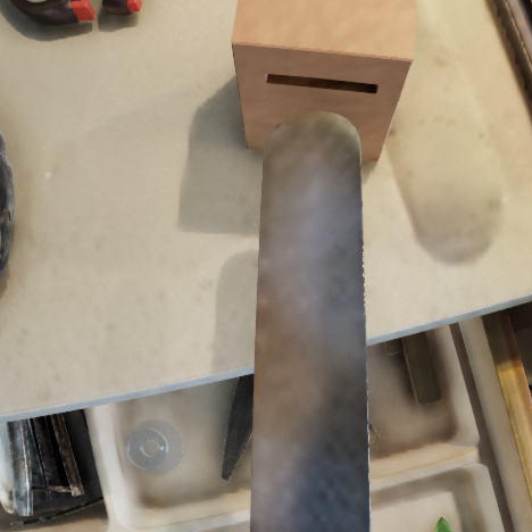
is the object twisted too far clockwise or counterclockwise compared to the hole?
counterclockwise
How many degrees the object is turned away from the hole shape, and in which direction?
15° counterclockwise
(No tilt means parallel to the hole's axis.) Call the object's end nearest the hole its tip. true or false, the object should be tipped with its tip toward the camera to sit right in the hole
true
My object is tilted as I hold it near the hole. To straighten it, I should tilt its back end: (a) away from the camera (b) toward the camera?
a
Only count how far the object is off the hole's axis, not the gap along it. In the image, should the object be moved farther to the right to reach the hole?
Yes
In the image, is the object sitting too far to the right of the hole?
No
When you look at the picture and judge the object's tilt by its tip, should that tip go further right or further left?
The tip should go further right.
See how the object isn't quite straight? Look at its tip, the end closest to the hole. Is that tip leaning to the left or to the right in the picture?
Left
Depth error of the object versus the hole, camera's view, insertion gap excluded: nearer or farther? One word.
nearer
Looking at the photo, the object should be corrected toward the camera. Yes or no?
No
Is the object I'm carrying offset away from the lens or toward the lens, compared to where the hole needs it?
It's offset toward the lens.
